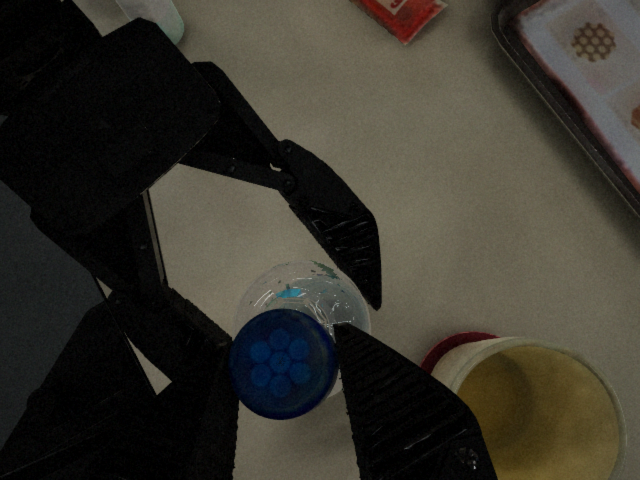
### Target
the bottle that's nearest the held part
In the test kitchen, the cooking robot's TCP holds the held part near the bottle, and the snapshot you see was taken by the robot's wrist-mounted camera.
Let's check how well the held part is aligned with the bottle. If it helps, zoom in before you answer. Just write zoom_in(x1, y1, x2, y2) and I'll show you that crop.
zoom_in(200, 280, 400, 480)
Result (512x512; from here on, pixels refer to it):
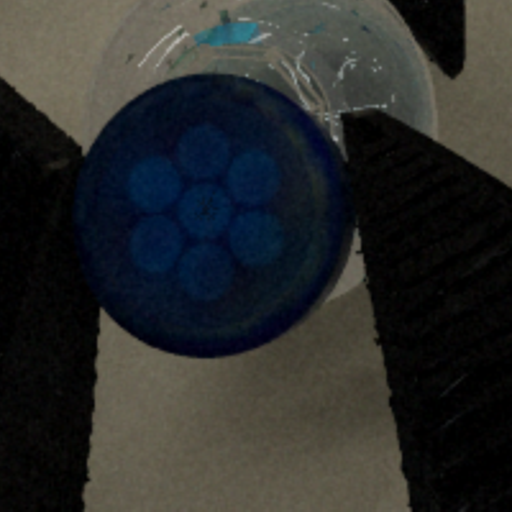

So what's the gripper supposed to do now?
Swing the held part's back end 6° toward the bottom of the picture, pivoting on its leading end. Move the held part 1.9 mm to the left and 8.9 mm toward the top of the picture. Then push it straight on.
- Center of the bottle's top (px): [229, 134]
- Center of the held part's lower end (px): [228, 212]
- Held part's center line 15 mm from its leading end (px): [207, 211]
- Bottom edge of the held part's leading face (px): [224, 349]
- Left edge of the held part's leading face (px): [102, 211]
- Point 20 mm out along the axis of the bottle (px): [206, 139]
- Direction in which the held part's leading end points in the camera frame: [0.09, 0.27, 0.96]
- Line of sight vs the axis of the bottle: 8°
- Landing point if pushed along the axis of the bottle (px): [242, 202]
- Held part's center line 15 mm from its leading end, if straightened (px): [209, 225]
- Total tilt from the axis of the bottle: 6°
